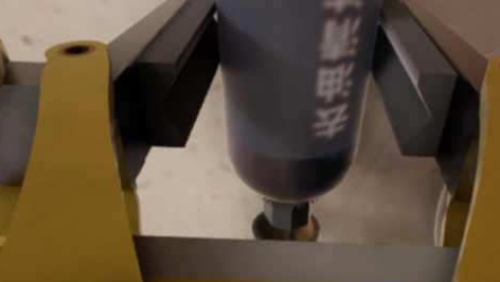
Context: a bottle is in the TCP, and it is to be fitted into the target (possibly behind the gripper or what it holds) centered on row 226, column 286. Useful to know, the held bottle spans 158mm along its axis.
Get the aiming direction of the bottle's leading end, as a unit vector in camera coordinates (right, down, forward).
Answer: [-0.04, 0.82, 0.58]

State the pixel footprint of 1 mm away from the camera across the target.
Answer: 1.5

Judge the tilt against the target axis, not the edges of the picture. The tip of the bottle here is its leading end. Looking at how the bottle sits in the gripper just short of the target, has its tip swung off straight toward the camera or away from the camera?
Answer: Its tip has swung 8° away from the camera.

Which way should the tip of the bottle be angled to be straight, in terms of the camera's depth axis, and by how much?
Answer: Toward the camera, 8°

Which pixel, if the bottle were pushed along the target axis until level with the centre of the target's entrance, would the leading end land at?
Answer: (287, 226)

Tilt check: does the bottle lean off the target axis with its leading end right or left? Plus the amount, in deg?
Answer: 0°

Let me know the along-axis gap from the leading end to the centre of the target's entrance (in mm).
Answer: 7.3 mm

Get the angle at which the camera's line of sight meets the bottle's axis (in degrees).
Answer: 45°

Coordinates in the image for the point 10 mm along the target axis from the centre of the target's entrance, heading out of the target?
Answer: (286, 207)

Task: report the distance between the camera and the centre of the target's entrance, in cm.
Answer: 18.6 cm

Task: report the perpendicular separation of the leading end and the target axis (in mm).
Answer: 0.7 mm
